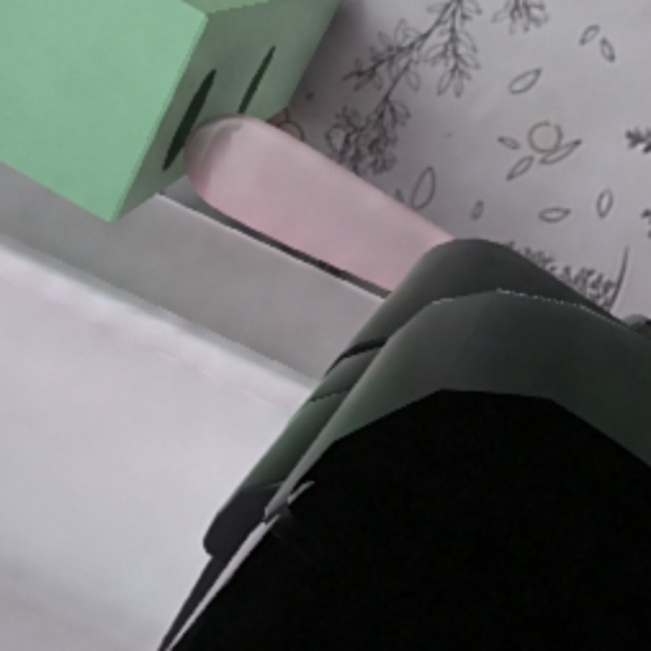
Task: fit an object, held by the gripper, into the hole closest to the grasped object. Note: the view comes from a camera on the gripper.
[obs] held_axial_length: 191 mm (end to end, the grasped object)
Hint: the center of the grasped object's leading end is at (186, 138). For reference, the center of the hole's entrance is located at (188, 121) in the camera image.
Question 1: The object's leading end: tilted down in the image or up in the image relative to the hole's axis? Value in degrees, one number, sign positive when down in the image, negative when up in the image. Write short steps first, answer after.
Leading end at (186, 138)
30 mm back along its center line: (365, 230)
If it were straight, that would be at (361, 237)
The difference has a component of 7.9 px up in the image
At about 6.71 px/mm, that's 7.9 / 6.71 = 1.2 mm
Its back end leans asin(1.2 / 30) = 2° that way, so its leading end points down in the image
So: 2

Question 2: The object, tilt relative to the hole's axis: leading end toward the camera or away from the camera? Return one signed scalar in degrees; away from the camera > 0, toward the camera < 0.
-3

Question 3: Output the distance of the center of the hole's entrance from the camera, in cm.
11.6 cm

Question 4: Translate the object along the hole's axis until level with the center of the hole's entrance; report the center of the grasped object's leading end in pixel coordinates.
(180, 134)

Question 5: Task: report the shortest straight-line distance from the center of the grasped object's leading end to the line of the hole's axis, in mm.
2.3
